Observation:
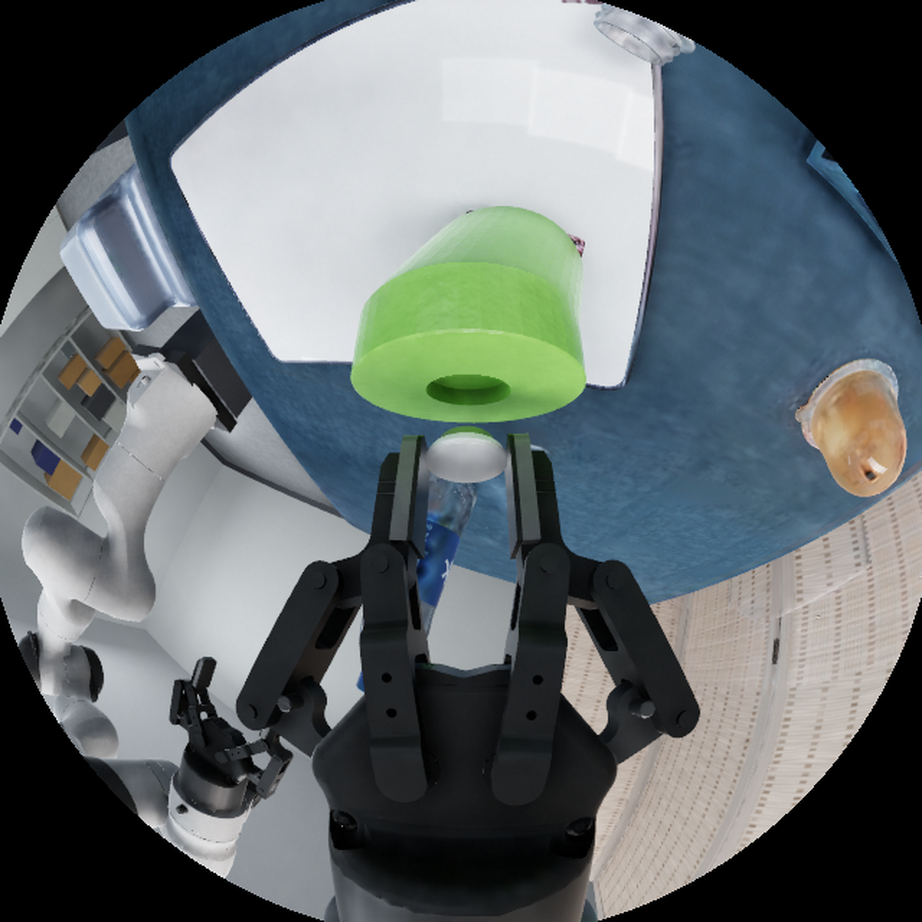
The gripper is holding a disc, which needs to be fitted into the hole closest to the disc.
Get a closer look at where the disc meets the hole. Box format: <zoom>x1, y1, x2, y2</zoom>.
<zoom>370, 320, 540, 490</zoom>
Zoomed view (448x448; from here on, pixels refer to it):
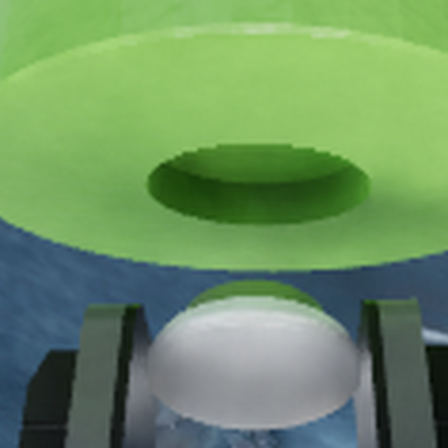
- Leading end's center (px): (254, 323)
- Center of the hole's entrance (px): (258, 189)
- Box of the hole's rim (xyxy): [146, 143, 371, 225]
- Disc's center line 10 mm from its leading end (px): (253, 386)
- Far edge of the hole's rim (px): (258, 225)
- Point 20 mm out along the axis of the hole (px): (257, 327)
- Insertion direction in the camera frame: [0.02, -0.99, 0.16]
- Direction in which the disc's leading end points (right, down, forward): [0.01, -0.85, 0.52]
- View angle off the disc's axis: 55.4°
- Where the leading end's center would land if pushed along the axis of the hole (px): (255, 188)

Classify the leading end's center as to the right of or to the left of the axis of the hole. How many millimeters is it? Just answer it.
0 mm

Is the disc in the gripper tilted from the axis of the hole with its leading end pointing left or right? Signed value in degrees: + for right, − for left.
-0.4

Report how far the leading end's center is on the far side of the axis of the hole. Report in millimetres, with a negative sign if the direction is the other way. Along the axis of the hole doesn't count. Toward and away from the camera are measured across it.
0

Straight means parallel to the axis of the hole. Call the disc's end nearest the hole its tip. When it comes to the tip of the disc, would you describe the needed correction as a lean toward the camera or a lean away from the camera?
Toward

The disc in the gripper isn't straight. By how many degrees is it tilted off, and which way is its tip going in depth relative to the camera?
22.2°, tip away from the camera
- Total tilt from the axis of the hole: 22.2°
